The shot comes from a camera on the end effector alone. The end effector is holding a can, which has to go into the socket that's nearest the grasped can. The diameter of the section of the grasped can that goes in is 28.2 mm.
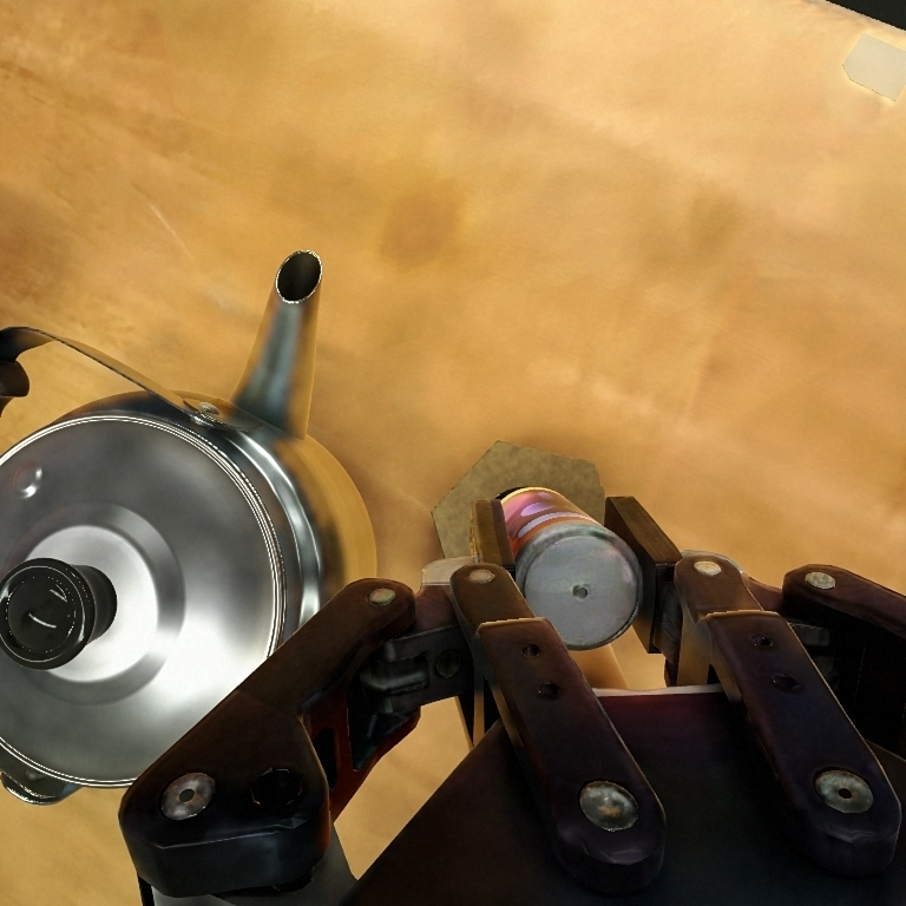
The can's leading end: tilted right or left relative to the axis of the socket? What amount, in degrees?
8° left
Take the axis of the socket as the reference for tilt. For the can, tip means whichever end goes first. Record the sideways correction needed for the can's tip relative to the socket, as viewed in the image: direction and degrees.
Right, 8°
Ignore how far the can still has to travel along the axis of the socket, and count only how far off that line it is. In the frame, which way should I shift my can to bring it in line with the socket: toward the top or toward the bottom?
bottom
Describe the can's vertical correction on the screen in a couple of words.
Move it down
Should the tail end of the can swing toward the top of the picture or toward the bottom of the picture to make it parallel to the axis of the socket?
up
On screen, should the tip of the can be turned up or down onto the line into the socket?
down
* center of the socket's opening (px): (526, 535)
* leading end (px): (534, 532)
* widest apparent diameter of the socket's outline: 101 px
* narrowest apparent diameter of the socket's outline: 97 px
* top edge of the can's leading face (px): (534, 485)
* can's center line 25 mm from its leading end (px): (548, 555)
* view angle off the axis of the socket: 4°
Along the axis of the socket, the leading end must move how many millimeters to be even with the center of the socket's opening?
Unclear when looking along the axis: roughly 0 to 14 mm. A look from the side would settle it.
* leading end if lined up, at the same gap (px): (525, 537)
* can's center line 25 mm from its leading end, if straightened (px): (533, 539)
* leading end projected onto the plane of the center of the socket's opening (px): (534, 530)
